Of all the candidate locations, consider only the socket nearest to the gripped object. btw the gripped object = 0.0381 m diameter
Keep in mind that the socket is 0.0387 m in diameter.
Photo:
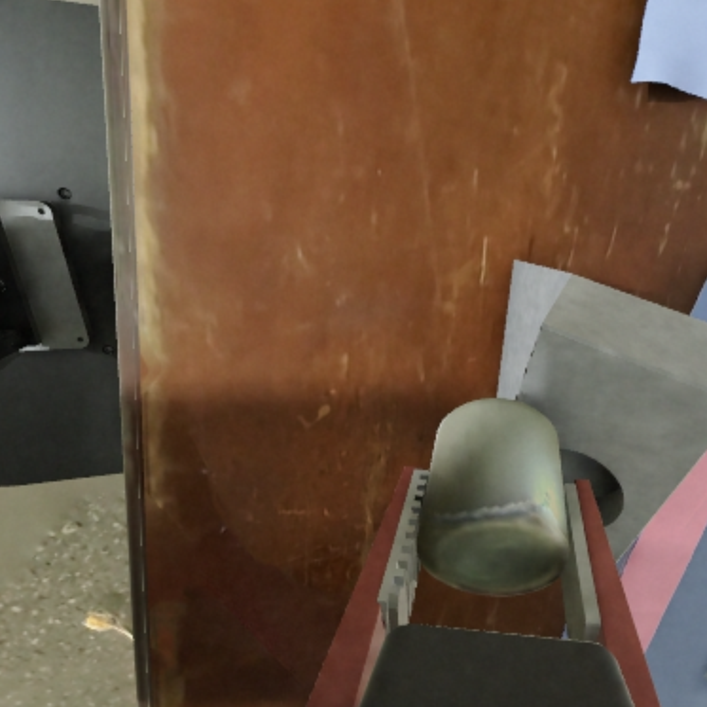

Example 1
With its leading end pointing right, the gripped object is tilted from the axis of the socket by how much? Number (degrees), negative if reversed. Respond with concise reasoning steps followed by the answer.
Leading end at [496, 442]
30 mm back along its center line: [492, 522]
If it were straight, that would be at [459, 511]
The difference has a component of 35.2 px right
At about 3.79 px/mm, that's 35.2 / 3.79 = 9.3 mm
Its back end leans asin(9.3 / 30) = 18° that way, so its leading end points left
Answer: -18
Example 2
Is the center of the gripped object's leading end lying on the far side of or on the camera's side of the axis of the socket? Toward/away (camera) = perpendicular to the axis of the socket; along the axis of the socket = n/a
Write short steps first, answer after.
Leading end at [496, 442], socket at [565, 491]
Gap along the axis ≈ 11.1 mm
Pushed straight in, it lands at [507, 421]
Its miss has a component of 41.6 px towards the camera
Scale that way ≈ 2.1 px/mm
Offset = 41.6 / 2.1 = 19.8 mm
Answer: Camera's side
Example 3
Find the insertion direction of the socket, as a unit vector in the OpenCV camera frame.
[0.39, -0.54, 0.75]
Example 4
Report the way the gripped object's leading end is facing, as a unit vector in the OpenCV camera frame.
[0.09, -0.63, 0.77]
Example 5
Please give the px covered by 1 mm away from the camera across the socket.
2.0
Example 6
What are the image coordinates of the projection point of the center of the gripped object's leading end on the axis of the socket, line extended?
[558, 515]
